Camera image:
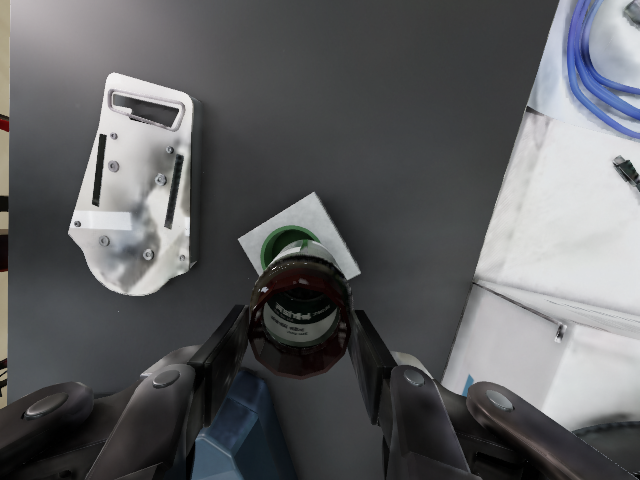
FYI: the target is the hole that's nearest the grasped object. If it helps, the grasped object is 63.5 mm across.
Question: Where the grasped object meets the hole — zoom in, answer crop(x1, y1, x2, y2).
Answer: crop(180, 170, 380, 370)
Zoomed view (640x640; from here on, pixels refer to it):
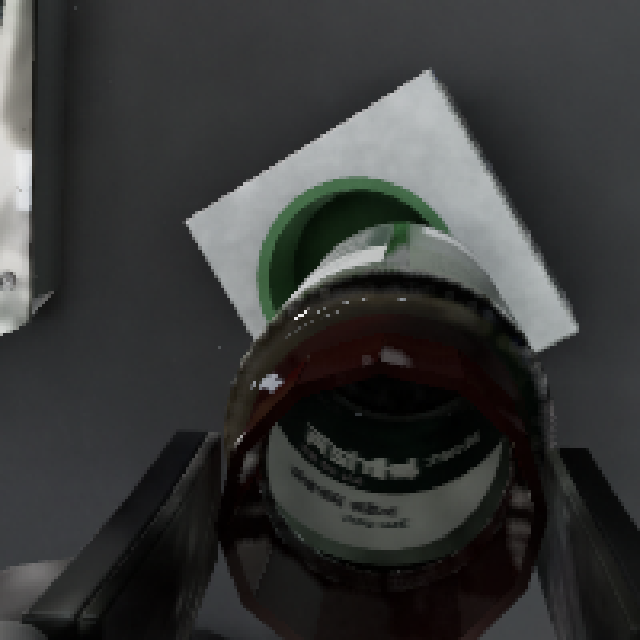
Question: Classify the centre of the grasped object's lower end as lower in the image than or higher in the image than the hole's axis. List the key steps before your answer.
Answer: Leading end at (402, 315), hole at (358, 283)
Gap along the axis ≈ 5.3 mm
Pushed straight in, it lands at (405, 311)
Its miss has a component of 26.5 px toward the bottom of the picture
Scale that way ≈ 2.86 px/mm
Offset = 26.5 / 2.86 = 9.3 mm
Final answer: Lower
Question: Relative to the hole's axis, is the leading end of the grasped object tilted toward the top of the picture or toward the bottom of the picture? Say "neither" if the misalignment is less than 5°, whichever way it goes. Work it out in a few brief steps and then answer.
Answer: Leading end at (402, 315)
50 mm back along its center line: (397, 368)
If it were straight, that would be at (363, 363)
The difference has a component of 4.4 px toward the bottom of the picture
At about 3.87 px/mm, that's 4.4 / 3.87 = 1.1 mm
Its rear end leans asin(1.1 / 50) = 1° that way, so its leading end points toward the top of the picture
Final answer: neither
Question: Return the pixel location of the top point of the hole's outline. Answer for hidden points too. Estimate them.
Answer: (357, 189)
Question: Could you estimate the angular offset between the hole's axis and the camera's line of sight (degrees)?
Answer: 19
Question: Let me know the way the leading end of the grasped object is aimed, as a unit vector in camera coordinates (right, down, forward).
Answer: [-0.05, -0.12, 0.99]
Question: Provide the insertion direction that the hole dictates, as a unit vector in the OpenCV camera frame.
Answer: [0.12, -0.09, 0.99]
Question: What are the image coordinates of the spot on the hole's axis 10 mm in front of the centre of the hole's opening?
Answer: (350, 289)
